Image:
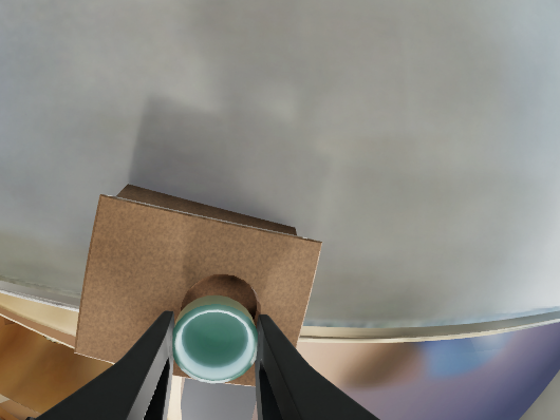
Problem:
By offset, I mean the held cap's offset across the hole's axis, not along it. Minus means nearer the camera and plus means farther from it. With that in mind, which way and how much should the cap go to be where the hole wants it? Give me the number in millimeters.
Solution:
-3.5 mm
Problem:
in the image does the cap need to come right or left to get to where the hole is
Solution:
right
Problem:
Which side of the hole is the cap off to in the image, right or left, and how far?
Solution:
Left, 4.4 mm
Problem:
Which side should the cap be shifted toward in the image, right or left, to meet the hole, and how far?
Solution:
Right, 4.4 mm
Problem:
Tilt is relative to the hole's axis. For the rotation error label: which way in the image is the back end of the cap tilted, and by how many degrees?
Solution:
Left, 5°
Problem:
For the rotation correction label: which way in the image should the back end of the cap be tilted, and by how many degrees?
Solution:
Right, 5°
